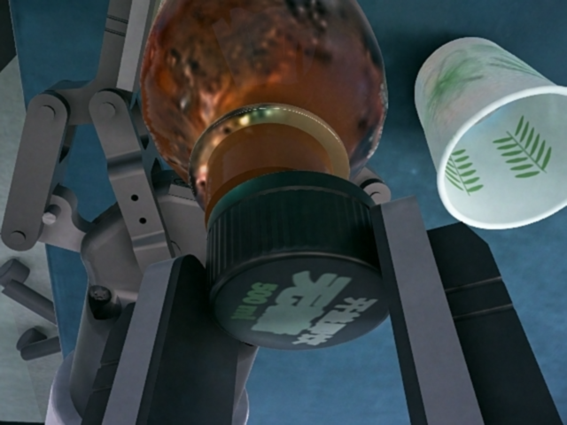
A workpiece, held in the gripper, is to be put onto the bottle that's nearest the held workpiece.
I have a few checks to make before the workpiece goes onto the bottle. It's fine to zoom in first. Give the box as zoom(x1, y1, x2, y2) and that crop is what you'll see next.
zoom(140, 70, 470, 400)
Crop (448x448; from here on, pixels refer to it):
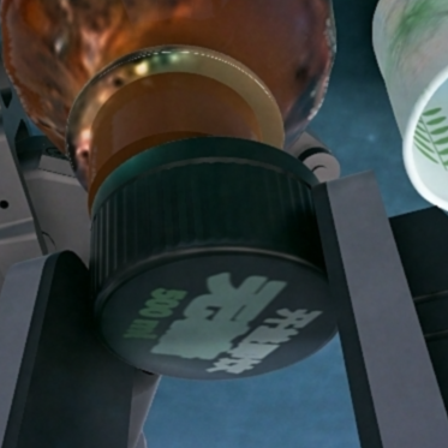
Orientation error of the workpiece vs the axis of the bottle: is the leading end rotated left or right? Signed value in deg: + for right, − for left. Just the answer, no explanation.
+1
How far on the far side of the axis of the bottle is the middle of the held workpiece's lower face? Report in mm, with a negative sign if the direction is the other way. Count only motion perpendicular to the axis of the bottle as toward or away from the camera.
-0.5
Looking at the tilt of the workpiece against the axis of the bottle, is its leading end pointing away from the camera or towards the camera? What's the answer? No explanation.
towards
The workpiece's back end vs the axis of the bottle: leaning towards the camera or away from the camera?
away
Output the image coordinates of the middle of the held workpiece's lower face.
(209, 219)
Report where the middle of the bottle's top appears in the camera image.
(180, 208)
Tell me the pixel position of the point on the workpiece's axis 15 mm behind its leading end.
(215, 318)
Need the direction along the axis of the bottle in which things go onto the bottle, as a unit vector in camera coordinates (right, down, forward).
[-0.04, -0.63, 0.77]
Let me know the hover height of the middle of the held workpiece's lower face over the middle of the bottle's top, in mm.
3.0 mm
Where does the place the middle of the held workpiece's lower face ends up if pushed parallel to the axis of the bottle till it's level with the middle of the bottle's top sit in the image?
(208, 204)
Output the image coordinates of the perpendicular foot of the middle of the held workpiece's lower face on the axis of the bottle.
(181, 223)
